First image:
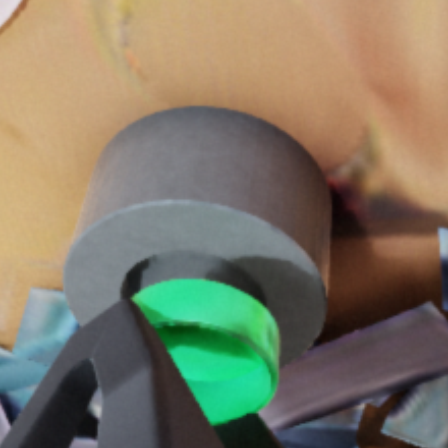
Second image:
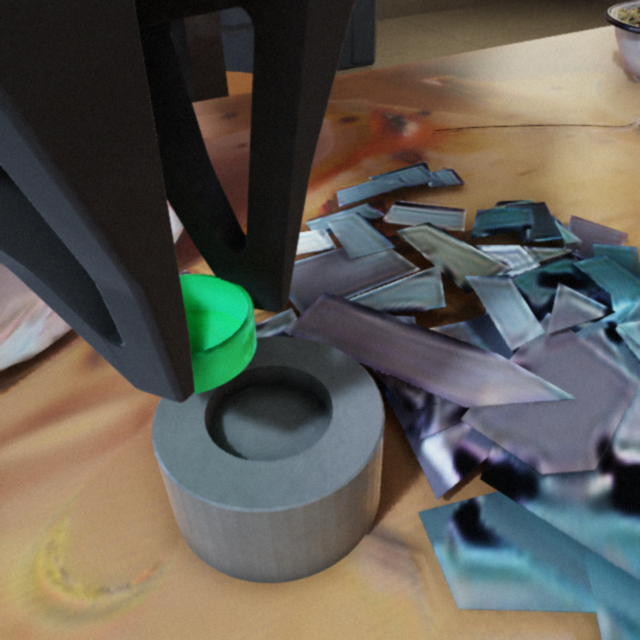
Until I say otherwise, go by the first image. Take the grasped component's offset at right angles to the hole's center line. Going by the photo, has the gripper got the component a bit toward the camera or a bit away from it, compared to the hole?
A bit toward the camera, 15.6 mm.

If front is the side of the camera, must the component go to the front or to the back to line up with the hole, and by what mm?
To the back, 15.6 mm.

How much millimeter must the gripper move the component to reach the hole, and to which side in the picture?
2.2 mm to the left

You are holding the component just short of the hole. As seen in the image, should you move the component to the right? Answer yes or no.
No

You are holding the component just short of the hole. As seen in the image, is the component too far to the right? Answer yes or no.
Yes
